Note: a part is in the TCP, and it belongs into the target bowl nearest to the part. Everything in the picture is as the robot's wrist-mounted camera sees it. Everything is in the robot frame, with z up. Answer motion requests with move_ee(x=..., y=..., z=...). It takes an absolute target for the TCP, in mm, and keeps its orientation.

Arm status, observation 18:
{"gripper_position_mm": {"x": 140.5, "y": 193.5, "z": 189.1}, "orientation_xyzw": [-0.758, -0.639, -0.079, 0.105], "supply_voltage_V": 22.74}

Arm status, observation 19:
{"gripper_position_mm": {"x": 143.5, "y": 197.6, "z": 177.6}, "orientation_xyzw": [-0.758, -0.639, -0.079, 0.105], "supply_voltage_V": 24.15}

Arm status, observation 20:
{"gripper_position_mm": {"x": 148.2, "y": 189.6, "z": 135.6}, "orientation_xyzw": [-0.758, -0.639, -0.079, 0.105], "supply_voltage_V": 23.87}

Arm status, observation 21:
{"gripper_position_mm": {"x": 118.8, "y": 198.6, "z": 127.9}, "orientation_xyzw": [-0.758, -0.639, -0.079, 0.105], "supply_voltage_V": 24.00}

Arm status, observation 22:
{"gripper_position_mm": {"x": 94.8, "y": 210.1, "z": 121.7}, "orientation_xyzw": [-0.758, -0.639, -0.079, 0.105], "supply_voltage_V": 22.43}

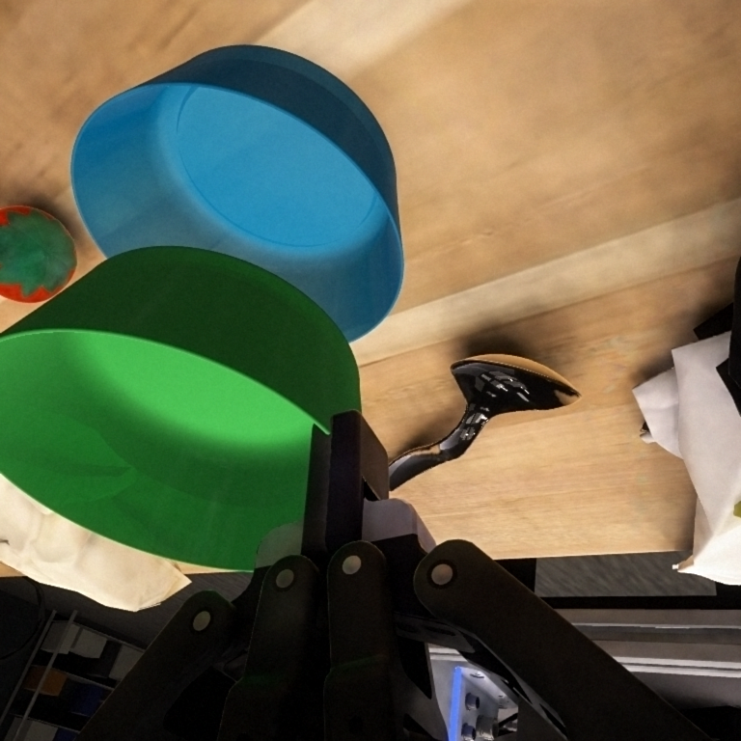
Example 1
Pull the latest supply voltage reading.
22.43 V
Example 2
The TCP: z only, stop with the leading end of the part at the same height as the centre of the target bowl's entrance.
move_ee(x=94.8, y=210.1, z=82.6)
